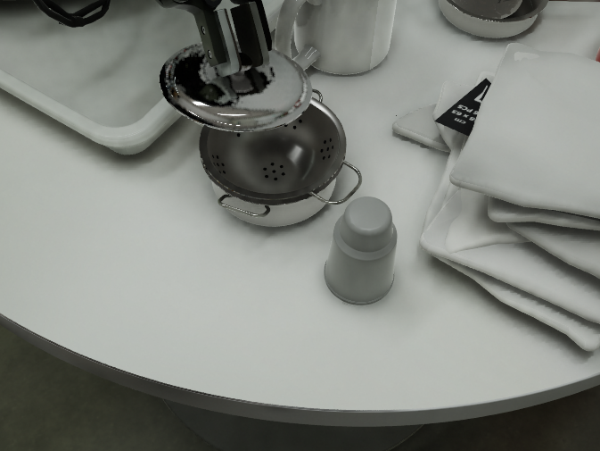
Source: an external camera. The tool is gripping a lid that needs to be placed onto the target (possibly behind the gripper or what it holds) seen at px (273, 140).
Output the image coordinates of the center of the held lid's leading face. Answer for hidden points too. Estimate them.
(237, 83)
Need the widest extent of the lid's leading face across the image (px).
153
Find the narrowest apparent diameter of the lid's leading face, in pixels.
90
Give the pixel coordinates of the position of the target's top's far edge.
(269, 88)
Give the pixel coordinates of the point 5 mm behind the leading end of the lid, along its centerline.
(237, 77)
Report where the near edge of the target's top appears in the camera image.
(277, 199)
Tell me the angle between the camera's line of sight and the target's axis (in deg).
42
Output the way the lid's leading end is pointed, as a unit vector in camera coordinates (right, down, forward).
[-0.15, 0.68, 0.71]
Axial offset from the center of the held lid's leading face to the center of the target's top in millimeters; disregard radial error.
41.8 mm
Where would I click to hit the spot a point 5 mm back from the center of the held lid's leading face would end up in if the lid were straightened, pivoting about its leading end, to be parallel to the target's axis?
(236, 77)
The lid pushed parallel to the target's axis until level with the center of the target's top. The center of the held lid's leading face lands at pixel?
(240, 128)
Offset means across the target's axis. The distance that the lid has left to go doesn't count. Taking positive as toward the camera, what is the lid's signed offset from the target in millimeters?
-12.5 mm
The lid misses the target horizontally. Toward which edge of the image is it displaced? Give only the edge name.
left
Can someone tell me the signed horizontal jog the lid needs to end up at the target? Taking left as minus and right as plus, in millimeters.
+21.4 mm
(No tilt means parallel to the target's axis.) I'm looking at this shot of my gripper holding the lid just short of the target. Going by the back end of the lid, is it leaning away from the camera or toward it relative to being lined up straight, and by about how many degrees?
Away from the camera, 8°
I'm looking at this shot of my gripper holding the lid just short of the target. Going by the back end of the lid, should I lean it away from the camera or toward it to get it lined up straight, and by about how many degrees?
Toward the camera, 8°
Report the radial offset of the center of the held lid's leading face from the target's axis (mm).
24.8
